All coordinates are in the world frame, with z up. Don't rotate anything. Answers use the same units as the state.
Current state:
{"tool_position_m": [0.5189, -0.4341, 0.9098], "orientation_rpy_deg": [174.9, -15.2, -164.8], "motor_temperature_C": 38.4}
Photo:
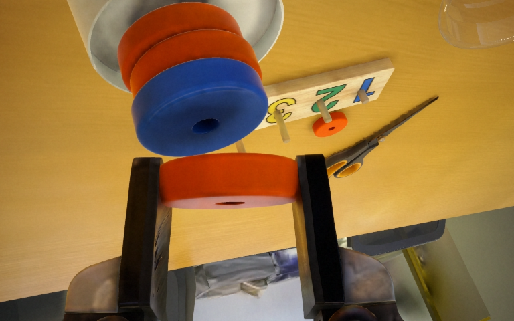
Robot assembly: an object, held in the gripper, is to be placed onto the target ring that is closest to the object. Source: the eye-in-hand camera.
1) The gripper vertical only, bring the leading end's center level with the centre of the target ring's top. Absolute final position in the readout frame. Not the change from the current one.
[0.5189, -0.4341, 0.8960]
